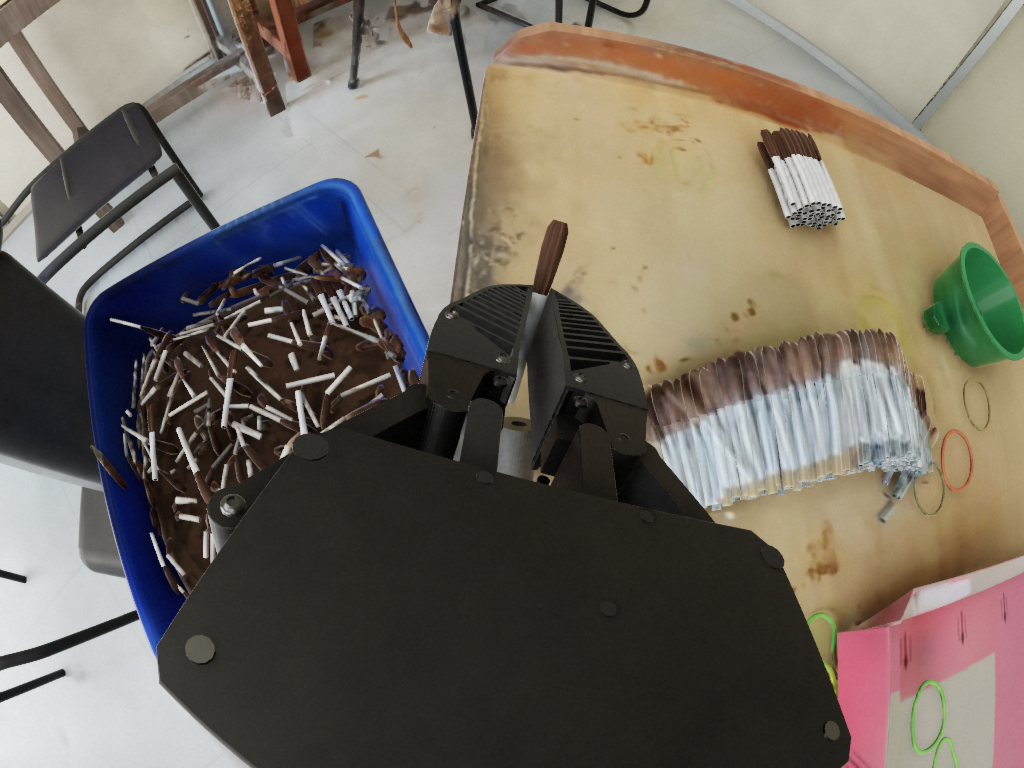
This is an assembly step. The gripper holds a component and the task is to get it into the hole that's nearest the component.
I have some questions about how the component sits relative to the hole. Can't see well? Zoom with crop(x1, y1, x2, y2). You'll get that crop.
crop(430, 310, 580, 460)
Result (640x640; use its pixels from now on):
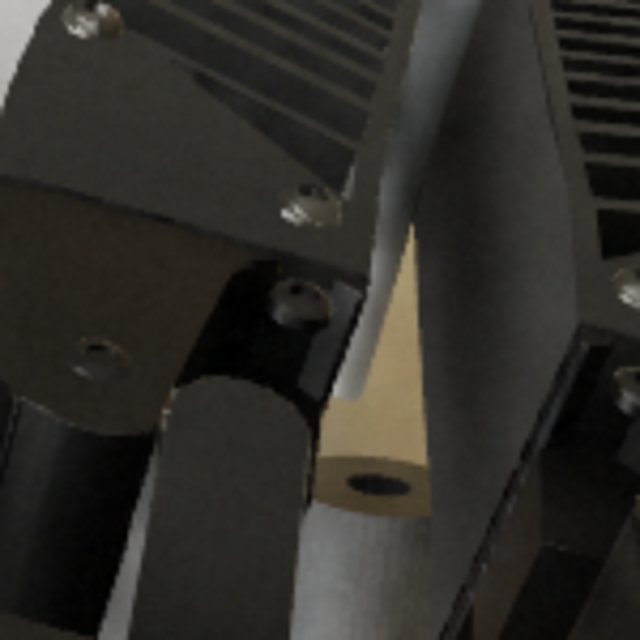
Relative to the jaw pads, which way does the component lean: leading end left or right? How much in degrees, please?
0°
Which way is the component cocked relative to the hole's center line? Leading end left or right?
left
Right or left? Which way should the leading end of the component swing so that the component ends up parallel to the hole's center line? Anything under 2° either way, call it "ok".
right
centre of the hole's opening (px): (378, 485)
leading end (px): (335, 390)
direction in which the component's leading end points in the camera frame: [-0.26, 0.93, 0.24]
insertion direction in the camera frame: [-0.11, 0.96, 0.24]
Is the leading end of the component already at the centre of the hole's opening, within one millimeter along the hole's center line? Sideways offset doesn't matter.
no
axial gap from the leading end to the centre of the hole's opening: 9.1 mm
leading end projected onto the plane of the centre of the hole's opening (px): (323, 491)
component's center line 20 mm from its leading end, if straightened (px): (363, 157)
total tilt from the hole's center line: 9°
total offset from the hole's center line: 5.8 mm
